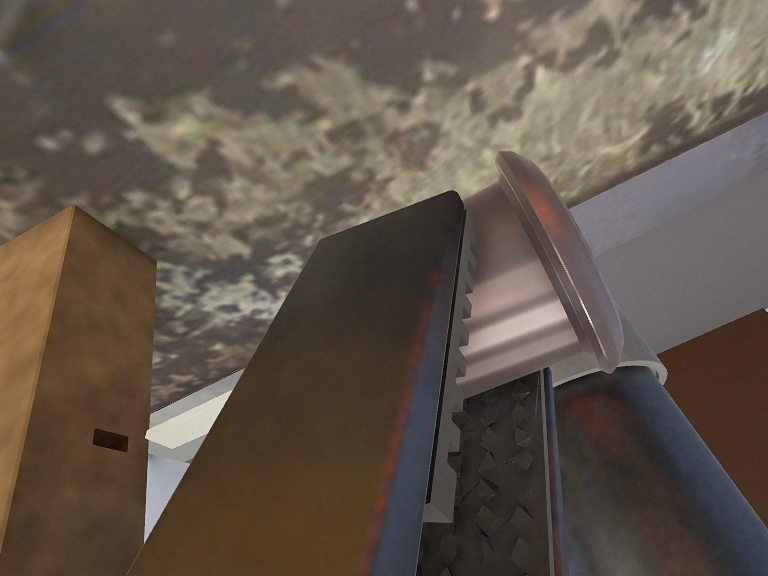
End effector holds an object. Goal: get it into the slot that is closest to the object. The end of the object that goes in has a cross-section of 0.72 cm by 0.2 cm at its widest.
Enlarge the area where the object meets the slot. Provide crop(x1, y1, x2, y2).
crop(50, 340, 280, 570)
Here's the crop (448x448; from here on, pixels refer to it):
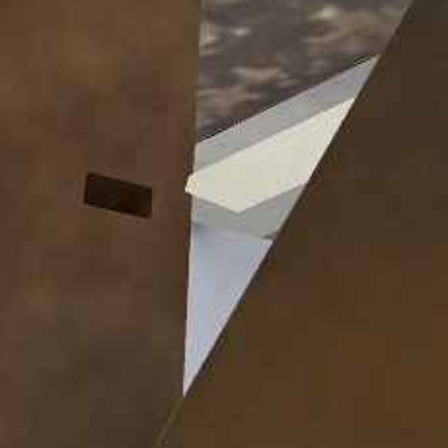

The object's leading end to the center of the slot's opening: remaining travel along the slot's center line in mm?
11 mm

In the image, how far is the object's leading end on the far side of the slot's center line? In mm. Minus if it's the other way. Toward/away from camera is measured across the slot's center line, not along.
0

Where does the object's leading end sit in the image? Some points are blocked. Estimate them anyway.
(213, 194)

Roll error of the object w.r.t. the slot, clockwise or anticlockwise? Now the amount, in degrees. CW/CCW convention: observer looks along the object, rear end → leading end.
10 degrees clockwise

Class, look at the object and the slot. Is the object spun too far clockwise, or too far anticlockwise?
clockwise

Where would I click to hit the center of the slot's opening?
(119, 195)

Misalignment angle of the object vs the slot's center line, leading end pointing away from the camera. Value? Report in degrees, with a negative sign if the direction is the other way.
9

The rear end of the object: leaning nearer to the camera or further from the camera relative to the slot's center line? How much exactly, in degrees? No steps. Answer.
9 degrees nearer

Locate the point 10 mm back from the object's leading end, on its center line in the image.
(278, 164)

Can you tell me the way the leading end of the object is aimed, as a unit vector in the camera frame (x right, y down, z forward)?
[-0.86, 0.43, 0.29]

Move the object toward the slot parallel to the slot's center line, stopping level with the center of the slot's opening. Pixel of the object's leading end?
(131, 231)

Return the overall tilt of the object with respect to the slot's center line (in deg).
9
